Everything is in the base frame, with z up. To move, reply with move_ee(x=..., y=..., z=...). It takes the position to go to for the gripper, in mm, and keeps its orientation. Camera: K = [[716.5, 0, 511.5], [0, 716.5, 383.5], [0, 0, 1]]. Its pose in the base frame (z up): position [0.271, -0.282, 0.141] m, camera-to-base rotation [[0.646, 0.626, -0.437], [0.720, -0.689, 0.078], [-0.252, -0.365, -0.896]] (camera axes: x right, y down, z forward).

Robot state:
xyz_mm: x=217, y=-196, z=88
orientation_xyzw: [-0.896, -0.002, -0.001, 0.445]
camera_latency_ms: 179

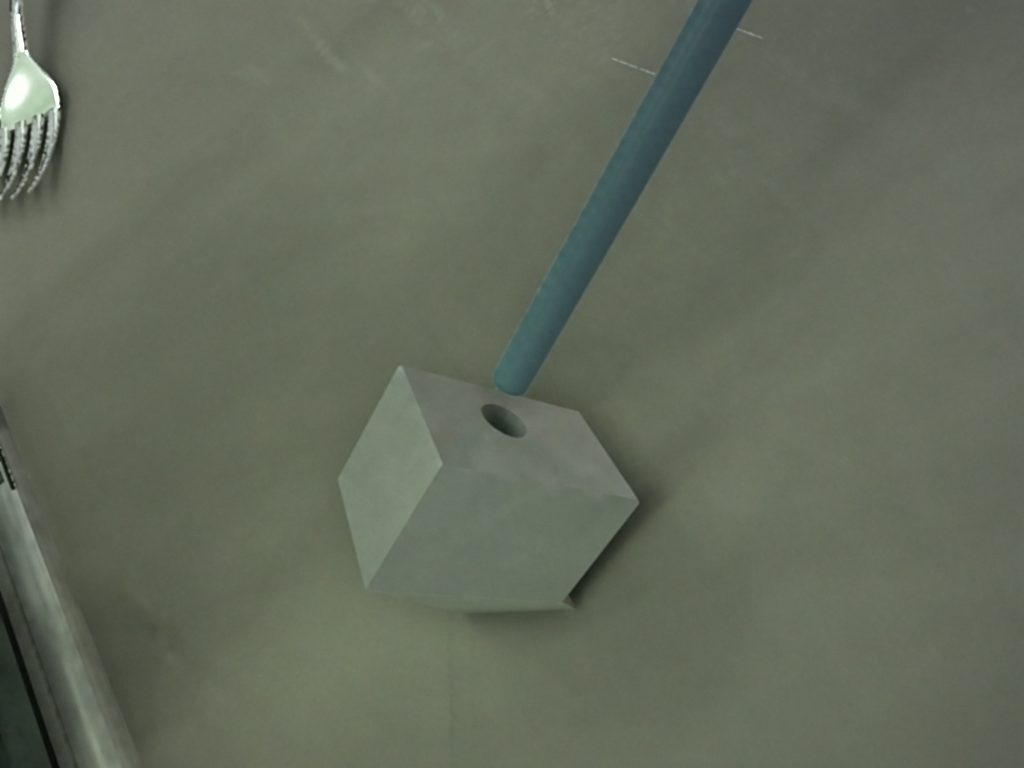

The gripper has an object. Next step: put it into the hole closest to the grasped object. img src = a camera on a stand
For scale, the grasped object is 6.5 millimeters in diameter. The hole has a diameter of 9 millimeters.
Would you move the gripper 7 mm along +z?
move_ee(x=217, y=-196, z=95)
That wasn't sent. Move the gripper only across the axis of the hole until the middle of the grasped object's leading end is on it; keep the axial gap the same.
move_ee(x=219, y=-195, z=86)
